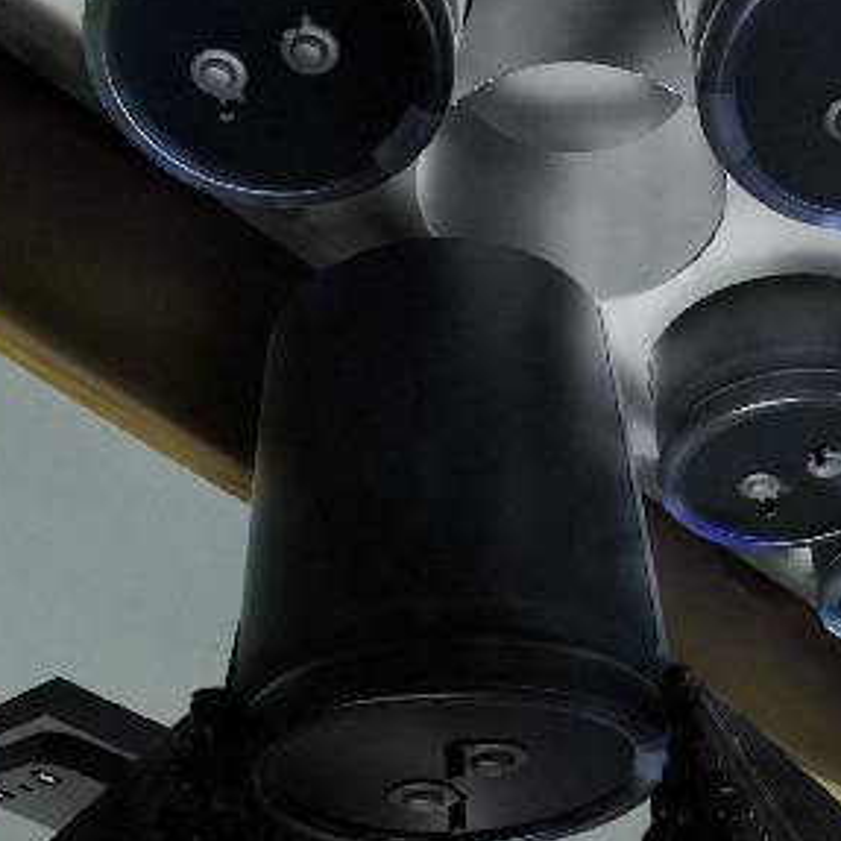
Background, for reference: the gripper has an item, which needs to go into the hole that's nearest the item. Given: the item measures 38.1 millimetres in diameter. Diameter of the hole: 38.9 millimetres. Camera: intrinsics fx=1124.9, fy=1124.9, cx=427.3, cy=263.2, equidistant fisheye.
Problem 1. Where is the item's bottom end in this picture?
(439, 361)
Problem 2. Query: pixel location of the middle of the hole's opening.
(572, 194)
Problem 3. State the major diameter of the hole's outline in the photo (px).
307 px
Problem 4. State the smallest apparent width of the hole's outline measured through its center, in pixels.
237 px
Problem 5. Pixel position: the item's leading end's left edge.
(268, 362)
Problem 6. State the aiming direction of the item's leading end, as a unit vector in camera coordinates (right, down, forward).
[-0.02, -0.66, 0.75]
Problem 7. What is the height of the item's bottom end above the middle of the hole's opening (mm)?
27.6 mm
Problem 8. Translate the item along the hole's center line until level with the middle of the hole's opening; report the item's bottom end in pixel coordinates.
(460, 200)
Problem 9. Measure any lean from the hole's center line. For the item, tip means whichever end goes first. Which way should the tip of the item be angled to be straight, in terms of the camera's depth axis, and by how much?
Toward the camera, 2.4°
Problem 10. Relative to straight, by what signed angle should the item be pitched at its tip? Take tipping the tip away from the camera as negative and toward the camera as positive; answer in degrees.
+2.4°
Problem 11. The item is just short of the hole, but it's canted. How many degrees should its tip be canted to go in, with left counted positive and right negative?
-7.3°
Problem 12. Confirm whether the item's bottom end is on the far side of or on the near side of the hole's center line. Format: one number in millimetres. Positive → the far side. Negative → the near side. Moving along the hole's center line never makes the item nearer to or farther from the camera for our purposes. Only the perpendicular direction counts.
2.4
